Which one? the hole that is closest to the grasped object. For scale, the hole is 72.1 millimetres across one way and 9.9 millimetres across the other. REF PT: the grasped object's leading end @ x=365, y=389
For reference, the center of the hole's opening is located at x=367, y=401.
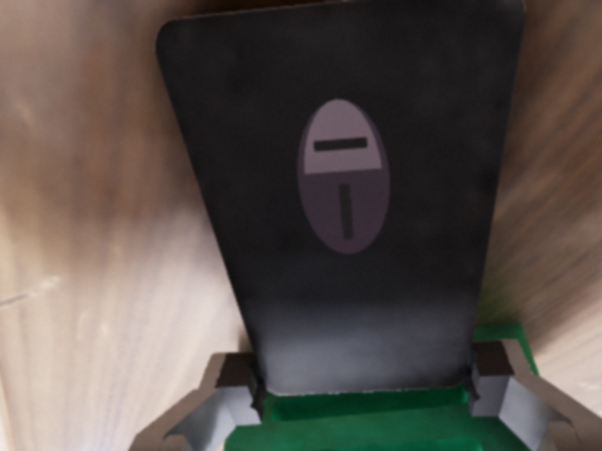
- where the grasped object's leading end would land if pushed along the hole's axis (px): x=368, y=405
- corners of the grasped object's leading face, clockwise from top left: x=275, y=389, x=457, y=380, x=459, y=389, x=273, y=398
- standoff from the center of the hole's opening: 11.3 mm
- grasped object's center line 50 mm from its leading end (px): x=353, y=258
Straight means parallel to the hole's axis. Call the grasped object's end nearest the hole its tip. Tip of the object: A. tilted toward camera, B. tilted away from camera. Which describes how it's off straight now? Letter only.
A
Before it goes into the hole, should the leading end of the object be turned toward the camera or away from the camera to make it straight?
away
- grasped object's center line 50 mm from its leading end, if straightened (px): x=341, y=283
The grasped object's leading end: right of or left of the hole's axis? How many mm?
0.0 mm
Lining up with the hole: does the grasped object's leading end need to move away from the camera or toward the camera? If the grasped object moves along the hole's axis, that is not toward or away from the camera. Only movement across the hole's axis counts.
away
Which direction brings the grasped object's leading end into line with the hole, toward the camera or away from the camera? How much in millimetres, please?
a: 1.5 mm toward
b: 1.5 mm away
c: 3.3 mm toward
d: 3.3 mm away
b
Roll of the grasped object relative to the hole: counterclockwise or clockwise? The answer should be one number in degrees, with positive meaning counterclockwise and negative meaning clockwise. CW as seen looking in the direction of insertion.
-1.3
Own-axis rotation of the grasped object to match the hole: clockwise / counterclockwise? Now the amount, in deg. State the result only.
counterclockwise, 1.3°
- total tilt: 11.8°
